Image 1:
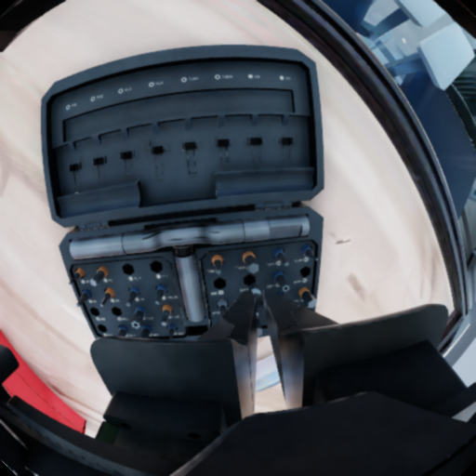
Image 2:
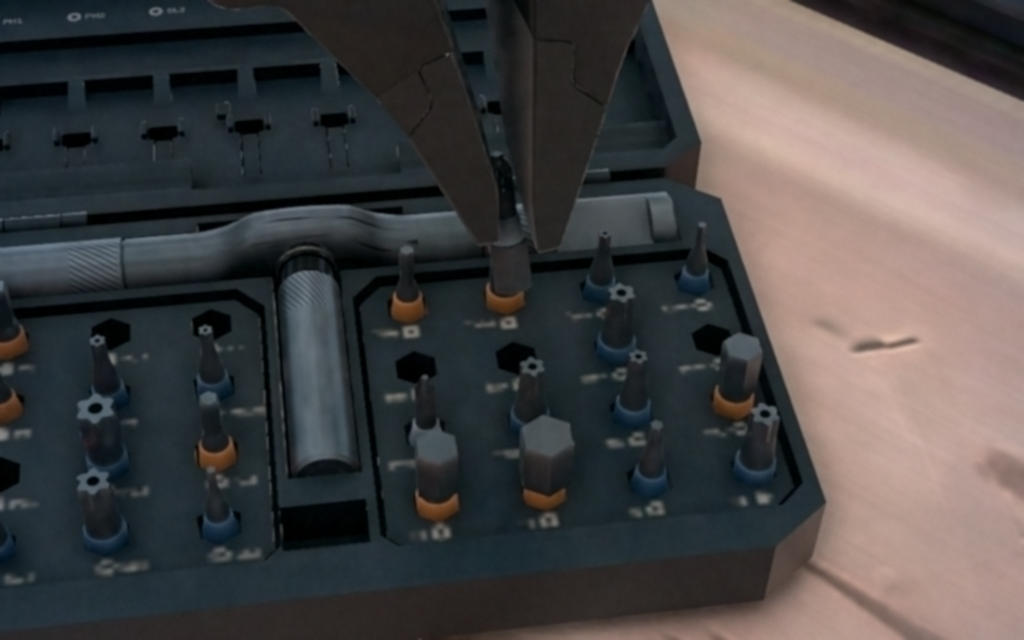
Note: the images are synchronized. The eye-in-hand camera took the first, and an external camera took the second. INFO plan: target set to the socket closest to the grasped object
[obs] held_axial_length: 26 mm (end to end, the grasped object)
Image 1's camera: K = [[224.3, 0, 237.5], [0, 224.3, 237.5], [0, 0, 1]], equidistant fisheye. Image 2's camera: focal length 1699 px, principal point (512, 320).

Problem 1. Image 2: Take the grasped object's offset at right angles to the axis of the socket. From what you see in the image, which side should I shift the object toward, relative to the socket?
The right
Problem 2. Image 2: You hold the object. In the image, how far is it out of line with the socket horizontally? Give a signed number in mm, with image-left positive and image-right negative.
+1 mm
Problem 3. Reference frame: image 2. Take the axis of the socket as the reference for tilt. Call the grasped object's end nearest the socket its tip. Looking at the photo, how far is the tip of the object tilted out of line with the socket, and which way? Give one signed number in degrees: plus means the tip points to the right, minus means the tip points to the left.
8°
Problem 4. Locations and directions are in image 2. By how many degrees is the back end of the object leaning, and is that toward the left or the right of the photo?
8°, toward the left.
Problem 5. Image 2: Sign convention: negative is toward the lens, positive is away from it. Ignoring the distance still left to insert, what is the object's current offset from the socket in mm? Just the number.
3
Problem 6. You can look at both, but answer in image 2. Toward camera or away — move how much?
3 mm toward the camera.
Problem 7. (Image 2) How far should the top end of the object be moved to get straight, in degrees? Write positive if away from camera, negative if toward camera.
-14°
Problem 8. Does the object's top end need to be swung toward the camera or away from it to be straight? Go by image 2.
The top end needs to be swung toward the camera.
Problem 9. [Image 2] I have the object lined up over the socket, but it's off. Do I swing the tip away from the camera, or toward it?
Away from the camera.
